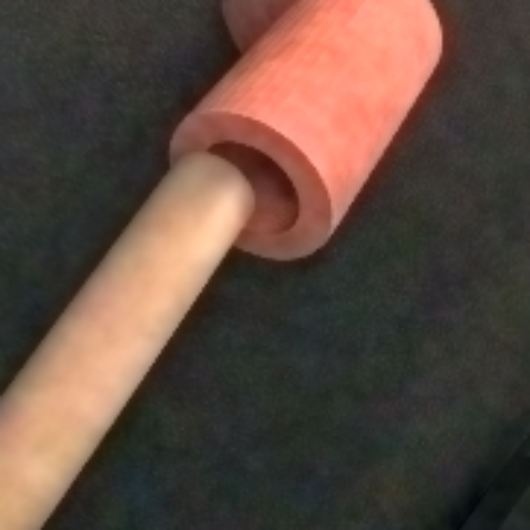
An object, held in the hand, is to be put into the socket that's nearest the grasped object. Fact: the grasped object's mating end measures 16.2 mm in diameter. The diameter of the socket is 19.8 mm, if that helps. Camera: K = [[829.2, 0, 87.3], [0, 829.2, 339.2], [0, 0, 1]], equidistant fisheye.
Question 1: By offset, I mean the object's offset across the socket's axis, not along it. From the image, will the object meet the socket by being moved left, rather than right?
No
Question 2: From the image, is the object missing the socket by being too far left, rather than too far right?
Yes
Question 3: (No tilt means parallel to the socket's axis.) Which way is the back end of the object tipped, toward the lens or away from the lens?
Away from the lens
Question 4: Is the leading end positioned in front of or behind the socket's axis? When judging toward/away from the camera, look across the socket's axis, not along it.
Behind
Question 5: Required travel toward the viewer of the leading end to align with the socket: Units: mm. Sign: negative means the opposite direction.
1.9
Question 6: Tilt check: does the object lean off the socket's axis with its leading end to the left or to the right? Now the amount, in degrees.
4° left
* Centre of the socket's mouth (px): (247, 189)
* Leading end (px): (219, 179)
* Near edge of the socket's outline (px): (273, 159)
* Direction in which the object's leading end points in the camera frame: [0.54, -0.77, 0.34]
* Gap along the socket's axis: 0.7 mm
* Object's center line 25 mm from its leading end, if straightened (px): (140, 275)
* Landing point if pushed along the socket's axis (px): (220, 176)
